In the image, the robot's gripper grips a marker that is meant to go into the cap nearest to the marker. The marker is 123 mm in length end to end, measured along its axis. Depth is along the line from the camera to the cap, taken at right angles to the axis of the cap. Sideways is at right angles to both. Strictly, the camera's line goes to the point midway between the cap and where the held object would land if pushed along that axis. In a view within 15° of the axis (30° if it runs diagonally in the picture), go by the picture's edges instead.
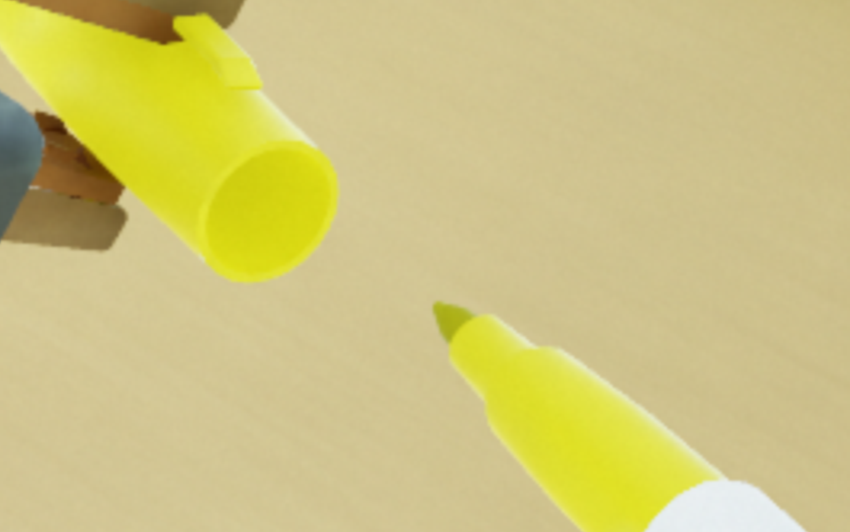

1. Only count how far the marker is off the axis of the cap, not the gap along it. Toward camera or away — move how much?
5.7 mm toward the camera.
